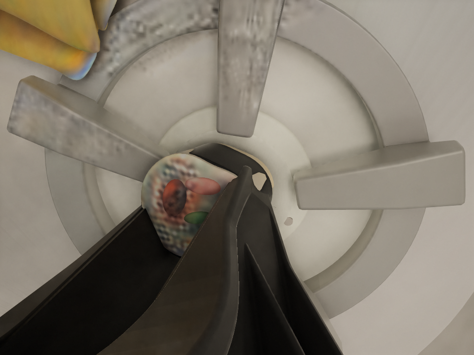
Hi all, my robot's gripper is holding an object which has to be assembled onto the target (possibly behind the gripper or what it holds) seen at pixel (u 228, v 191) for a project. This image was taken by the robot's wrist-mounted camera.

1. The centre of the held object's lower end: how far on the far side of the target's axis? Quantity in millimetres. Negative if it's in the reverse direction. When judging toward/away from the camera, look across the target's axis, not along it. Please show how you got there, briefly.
Leading end at [227, 191], target at [228, 191]
Gap along the axis ≈ 4.0 mm
Pushed straight on, it lands at [228, 185]
Its miss has a component of 5.6 px toward the camera
Scale that way ≈ 2.73 px/mm
Offset = 5.6 / 2.73 = 2.1 mm
Final answer: -2.1
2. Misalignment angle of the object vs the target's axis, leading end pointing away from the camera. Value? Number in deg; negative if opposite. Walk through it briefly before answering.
Leading end at [227, 191]
20 mm back along its center line: [206, 217]
If it were straight, that would be at [217, 221]
The difference has a component of 0.7 px toward the camera
At about 3.08 px/mm, that's 0.7 / 3.08 = 0.2 mm
Its rear end leans asin(0.2 / 20) = 1° that way, so its leading end points away from the camera
Final answer: +1
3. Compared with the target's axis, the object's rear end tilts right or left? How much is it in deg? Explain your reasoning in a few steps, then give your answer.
Leading end at [227, 191]
20 mm back along its center line: [206, 217]
If it were straight, that would be at [217, 221]
The difference has a component of 12.2 px left
At about 3.56 px/mm, that's 12.2 / 3.56 = 3.4 mm
Its rear end leans asin(3.4 / 20) = 10° that way, so its leading end points right
Final answer: Left, 10°
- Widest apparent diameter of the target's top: 130 px
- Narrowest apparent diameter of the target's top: 116 px
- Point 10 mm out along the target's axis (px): [224, 205]
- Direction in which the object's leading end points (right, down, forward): [0.27, -0.34, 0.90]
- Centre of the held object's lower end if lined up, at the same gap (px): [226, 197]
